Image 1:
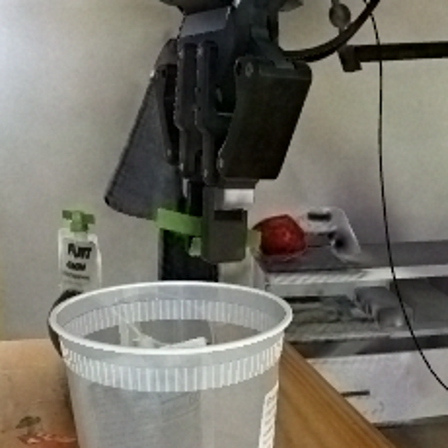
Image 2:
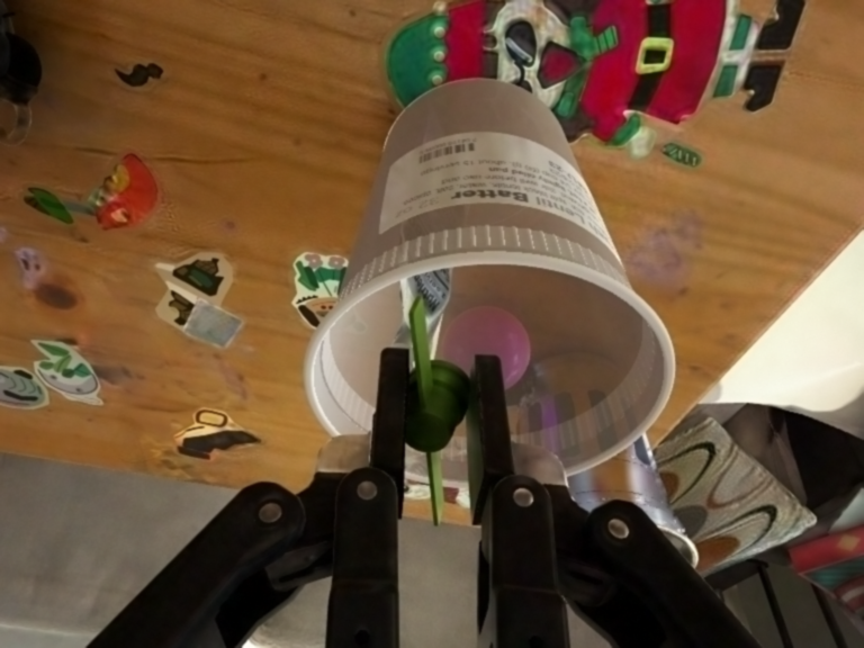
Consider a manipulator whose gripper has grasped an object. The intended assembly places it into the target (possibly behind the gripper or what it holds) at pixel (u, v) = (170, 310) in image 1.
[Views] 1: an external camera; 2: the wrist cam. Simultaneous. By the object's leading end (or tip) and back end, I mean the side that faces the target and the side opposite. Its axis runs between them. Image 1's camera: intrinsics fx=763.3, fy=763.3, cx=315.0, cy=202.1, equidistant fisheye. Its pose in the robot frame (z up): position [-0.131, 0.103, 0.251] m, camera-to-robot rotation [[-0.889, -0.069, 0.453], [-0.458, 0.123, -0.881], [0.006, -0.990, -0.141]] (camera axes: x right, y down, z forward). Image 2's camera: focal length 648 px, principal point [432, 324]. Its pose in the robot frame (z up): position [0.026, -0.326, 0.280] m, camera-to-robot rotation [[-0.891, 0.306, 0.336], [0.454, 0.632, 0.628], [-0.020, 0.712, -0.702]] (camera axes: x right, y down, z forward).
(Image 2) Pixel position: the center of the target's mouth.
[486, 395]

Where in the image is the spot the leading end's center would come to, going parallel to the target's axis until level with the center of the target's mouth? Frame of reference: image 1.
[207, 295]

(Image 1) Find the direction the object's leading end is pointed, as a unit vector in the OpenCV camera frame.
[-0.12, 0.98, -0.16]

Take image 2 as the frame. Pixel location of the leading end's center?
[439, 387]

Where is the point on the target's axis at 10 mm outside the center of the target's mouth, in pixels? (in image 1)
[170, 289]

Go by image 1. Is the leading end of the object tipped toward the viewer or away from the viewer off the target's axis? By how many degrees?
Toward, 16°

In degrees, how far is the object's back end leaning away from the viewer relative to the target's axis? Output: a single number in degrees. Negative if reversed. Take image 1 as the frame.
16

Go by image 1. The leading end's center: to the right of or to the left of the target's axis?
Right

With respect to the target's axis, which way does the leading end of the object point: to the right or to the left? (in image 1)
Left

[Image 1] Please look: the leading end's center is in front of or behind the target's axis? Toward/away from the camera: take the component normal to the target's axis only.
Behind

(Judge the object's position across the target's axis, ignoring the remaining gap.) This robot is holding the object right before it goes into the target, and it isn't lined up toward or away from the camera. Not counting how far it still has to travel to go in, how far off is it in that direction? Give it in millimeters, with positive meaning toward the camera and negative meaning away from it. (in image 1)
-25.9 mm

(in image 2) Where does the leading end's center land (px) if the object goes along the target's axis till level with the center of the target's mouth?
[440, 334]

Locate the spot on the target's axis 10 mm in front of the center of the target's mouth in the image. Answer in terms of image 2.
[487, 420]

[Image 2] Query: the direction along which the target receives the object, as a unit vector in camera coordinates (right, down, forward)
[0.02, -0.71, 0.70]

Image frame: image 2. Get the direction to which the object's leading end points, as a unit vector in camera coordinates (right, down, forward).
[0.19, -0.48, 0.85]

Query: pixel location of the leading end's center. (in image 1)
[207, 257]

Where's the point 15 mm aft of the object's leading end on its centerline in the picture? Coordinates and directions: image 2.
[428, 421]

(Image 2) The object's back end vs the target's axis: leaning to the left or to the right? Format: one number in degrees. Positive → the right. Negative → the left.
-9

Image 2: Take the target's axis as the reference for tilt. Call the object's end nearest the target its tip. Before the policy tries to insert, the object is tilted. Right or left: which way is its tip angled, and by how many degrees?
Right, 9 degrees

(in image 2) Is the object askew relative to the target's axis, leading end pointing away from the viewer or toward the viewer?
Away
